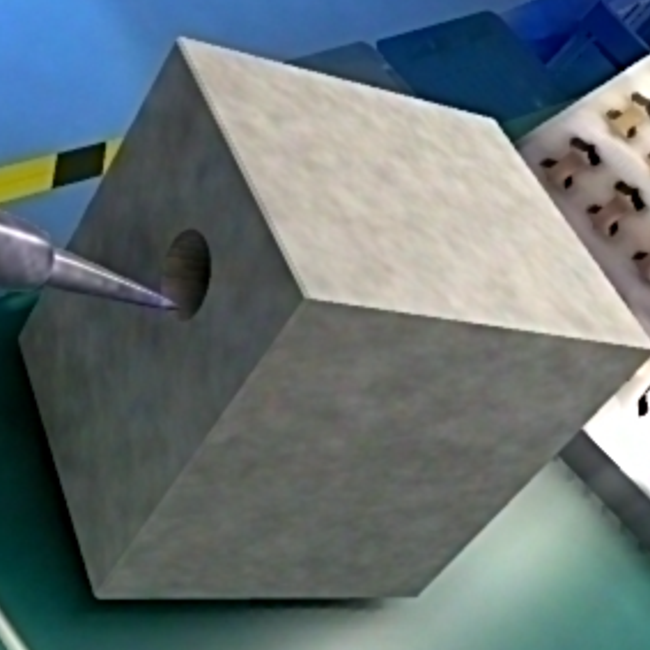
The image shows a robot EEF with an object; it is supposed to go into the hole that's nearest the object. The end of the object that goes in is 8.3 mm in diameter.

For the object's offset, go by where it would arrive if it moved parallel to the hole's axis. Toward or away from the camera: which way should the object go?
Away from the camera
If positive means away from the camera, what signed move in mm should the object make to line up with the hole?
+2.5 mm
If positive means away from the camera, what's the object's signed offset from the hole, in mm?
-2.5 mm
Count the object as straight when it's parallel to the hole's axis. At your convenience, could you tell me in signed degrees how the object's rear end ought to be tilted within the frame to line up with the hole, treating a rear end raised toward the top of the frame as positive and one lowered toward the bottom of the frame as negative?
-8°
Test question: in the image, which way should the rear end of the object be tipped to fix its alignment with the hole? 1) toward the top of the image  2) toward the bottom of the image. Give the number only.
2
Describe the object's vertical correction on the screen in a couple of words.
Move it up
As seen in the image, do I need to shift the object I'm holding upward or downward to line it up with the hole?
upward
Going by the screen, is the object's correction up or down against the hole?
The correction is up on the screen.
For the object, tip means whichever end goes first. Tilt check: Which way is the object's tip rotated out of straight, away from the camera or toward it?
The tip is rotated 10° away from the camera.
